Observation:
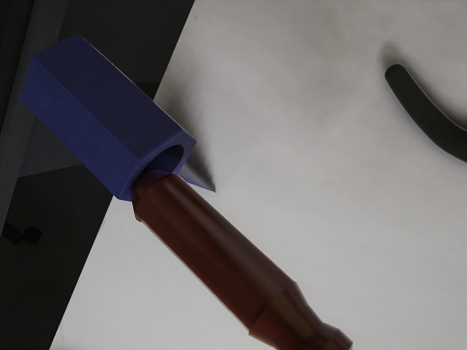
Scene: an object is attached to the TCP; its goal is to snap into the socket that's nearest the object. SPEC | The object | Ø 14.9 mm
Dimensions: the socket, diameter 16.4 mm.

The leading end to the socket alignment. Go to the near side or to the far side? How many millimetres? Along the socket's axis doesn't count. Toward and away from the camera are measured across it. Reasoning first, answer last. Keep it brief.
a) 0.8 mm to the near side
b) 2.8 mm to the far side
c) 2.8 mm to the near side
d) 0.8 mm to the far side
Leading end at (145, 183), socket at (160, 169)
Gap along the axis ≈ 1.0 mm
Pushed straight in, it lands at (142, 181)
Its miss has a component of 4.0 px to the near side
Scale that way ≈ 1.44 px/mm
Offset = 4.0 / 1.44 = 2.8 mm
=> b
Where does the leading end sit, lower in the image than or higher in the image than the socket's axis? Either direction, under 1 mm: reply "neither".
Lower
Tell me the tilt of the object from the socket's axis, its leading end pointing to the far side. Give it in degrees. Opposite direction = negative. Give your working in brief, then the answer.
If it were straight, the object would be seen about 69° from end-on
It's seen about 58° from end-on
Its tail end leans 69 - 58 = 11° to the near side, so its leading end points to the far side
=> 11
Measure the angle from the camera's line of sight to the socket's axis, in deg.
69°
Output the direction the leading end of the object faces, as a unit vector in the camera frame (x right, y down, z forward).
[-0.70, -0.59, 0.40]
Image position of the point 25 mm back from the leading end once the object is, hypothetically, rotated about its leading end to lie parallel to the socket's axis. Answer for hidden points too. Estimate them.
(216, 254)
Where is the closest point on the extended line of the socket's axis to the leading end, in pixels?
(163, 171)
